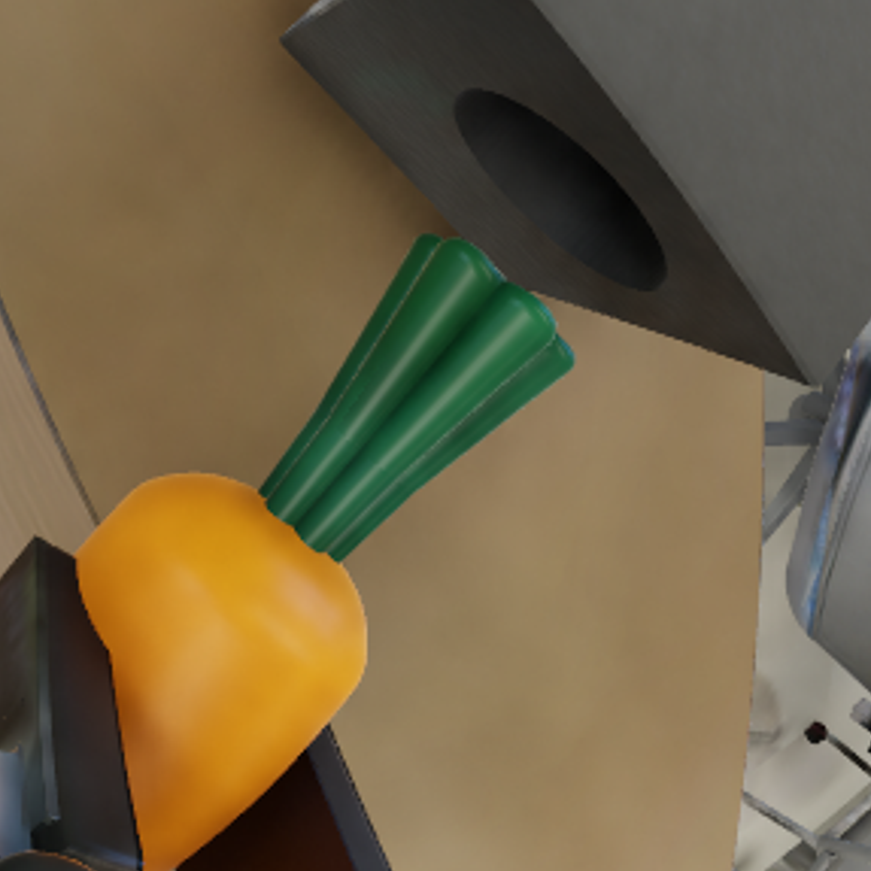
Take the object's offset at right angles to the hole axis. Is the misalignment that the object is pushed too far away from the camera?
No

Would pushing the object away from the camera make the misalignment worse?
No

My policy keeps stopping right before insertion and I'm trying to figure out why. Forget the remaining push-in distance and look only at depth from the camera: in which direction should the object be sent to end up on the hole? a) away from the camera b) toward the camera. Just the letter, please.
a

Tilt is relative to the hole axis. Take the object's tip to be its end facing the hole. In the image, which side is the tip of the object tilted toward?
Left

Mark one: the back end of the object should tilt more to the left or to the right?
left

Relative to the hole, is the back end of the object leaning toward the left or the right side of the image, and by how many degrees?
Toward the right side, 1.8 degrees

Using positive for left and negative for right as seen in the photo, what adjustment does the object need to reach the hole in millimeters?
+2.8 mm

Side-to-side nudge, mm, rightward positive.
-2.8 mm
